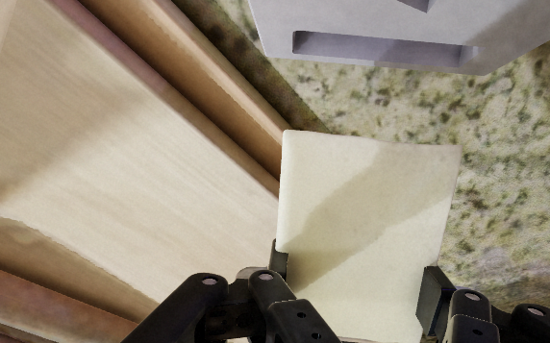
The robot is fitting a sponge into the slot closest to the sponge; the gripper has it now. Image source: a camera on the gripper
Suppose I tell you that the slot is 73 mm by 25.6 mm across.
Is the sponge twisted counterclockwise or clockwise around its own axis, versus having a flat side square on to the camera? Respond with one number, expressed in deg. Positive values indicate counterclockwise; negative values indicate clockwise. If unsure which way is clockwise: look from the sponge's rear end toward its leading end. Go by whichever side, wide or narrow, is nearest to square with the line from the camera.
-10
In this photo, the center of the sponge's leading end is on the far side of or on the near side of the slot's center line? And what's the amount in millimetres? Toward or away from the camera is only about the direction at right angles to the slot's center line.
Near side, 5.1 mm
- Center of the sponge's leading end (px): (368, 139)
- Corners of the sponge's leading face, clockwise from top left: (283, 128), (465, 144), (441, 148), (285, 134)
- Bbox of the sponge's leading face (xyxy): [283, 128, 465, 148]
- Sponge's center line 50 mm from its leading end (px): (351, 255)
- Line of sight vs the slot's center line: 72°
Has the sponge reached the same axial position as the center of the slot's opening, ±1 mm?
No
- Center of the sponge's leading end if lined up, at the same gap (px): (368, 140)
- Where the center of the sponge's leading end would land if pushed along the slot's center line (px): (382, 45)
